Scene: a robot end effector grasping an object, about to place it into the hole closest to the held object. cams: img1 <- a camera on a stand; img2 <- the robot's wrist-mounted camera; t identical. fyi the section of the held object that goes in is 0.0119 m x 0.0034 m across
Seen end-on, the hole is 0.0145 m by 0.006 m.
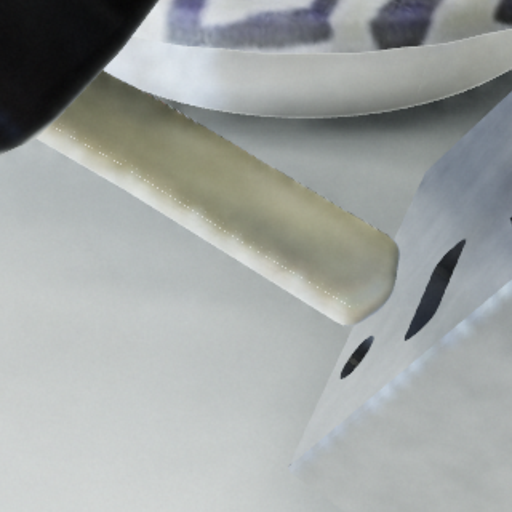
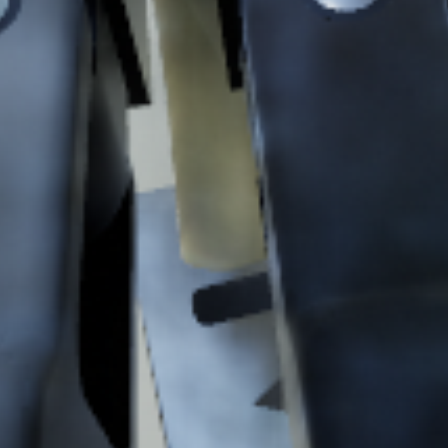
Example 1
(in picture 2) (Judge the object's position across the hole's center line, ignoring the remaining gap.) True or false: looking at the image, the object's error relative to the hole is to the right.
False
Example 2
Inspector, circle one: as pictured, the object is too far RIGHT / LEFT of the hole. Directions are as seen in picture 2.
Left
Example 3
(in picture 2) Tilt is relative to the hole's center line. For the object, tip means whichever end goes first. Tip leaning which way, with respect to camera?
Toward the camera.
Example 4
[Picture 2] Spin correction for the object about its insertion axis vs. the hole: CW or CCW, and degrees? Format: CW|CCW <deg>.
CCW 11
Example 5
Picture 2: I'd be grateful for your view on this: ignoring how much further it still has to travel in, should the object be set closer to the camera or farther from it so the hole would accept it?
closer
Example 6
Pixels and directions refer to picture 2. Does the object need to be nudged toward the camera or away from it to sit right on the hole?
Toward it
